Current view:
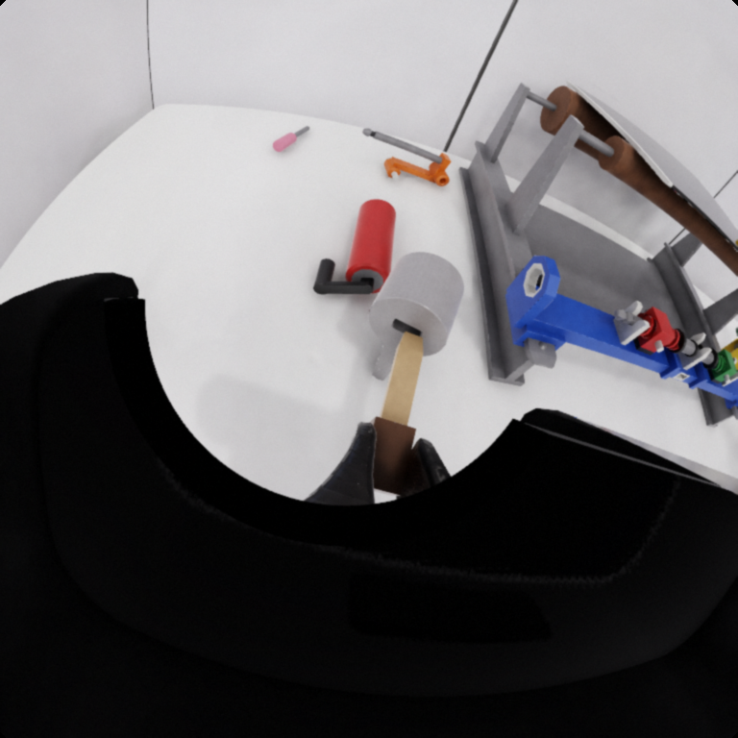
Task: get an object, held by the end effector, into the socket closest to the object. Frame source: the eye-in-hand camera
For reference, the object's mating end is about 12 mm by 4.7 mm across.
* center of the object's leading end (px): (413, 334)
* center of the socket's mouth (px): (406, 329)
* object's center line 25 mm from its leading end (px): (402, 382)
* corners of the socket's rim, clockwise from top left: (395, 318), (423, 332), (417, 340), (390, 326)
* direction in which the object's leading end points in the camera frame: [0.25, -0.88, 0.40]
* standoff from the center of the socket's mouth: 0.13 cm
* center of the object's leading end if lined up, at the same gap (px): (405, 331)
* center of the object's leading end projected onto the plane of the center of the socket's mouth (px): (414, 332)
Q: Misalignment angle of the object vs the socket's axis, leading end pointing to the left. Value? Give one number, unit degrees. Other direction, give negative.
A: 9.3
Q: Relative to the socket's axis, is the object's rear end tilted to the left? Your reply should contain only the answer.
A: no
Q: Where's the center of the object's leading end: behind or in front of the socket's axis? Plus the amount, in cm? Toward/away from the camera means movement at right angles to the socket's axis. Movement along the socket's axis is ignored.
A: 0.00 cm
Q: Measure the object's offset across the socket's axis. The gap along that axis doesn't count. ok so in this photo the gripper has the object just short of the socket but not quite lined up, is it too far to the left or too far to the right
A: too far to the right
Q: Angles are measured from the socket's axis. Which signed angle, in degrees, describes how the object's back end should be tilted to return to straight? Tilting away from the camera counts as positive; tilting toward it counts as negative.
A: -6.9°
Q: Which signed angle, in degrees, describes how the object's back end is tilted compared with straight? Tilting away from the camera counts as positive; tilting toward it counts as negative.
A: +6.9°
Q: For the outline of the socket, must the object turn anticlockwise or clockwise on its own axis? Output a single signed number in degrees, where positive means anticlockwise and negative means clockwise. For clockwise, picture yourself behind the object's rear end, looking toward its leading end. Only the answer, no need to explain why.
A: 2.3
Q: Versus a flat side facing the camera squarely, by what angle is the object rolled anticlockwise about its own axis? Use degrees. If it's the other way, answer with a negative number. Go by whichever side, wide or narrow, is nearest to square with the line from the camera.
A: -13.9
